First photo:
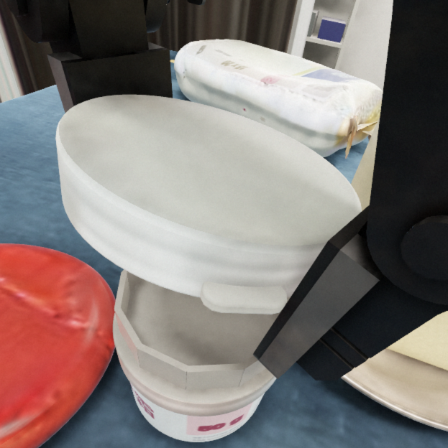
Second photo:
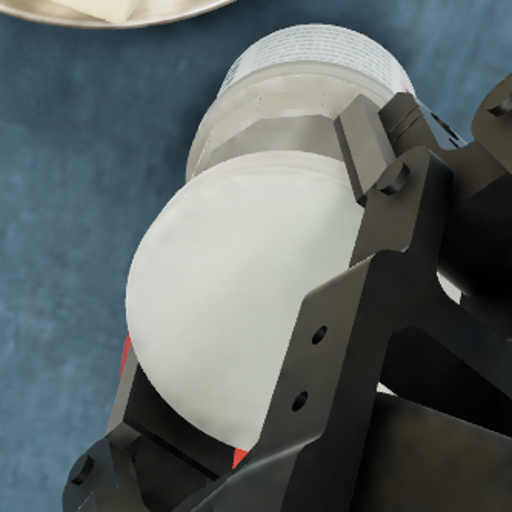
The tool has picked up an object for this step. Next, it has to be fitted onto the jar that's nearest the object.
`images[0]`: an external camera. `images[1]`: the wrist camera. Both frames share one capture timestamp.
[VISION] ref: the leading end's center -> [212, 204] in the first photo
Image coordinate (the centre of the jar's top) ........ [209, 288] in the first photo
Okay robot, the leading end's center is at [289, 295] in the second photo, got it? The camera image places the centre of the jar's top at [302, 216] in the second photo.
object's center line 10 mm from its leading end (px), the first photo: [225, 155]
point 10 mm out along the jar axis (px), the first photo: [212, 260]
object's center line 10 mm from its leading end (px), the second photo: [281, 321]
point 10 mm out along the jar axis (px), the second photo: [298, 243]
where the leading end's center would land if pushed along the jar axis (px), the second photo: [300, 222]
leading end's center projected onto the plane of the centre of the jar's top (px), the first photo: [204, 287]
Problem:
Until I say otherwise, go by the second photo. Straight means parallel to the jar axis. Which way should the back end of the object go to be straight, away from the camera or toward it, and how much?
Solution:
Away from the camera, 8 degrees.
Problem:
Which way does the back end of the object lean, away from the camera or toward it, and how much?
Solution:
Toward the camera, 8 degrees.
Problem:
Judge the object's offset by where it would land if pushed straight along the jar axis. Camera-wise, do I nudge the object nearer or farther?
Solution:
nearer
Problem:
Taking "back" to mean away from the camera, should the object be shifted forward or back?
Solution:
forward
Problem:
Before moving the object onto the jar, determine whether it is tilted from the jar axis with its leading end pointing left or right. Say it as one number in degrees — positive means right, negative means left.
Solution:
4
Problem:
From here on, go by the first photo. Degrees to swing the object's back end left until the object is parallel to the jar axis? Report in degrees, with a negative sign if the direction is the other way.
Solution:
8
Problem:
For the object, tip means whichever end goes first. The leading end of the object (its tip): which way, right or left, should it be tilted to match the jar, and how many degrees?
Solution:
Right, 8°
